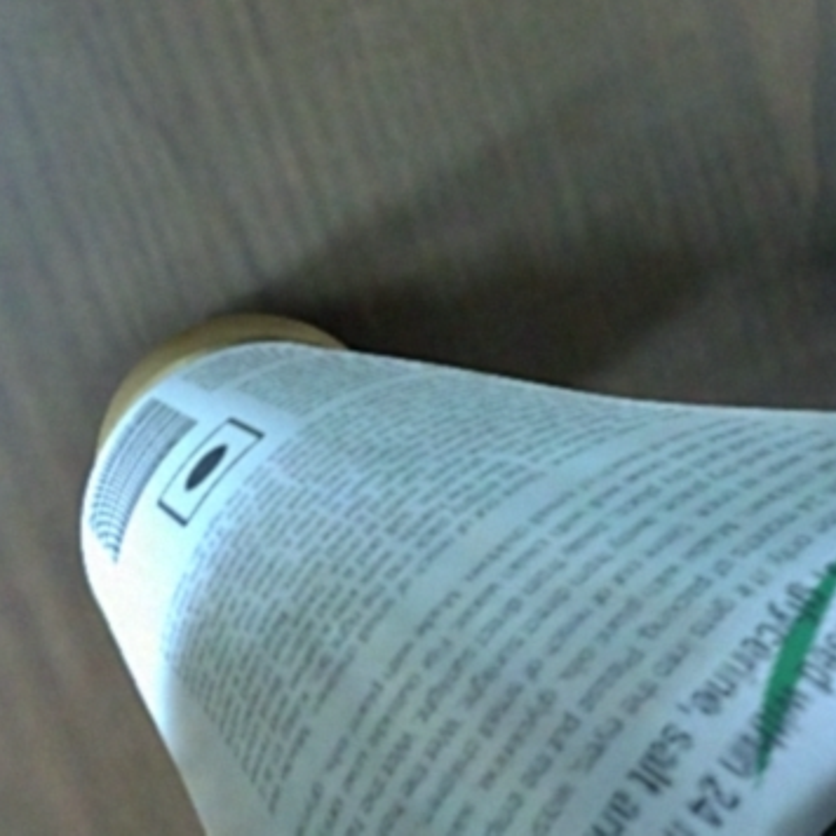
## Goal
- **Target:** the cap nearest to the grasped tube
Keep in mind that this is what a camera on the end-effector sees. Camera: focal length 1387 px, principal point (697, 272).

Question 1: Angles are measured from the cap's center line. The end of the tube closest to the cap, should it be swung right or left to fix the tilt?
It should be swung right.
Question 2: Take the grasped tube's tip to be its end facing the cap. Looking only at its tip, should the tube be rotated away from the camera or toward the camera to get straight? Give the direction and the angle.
Toward the camera, 5°
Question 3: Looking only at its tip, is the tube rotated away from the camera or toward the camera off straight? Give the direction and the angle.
Away from the camera, 5°
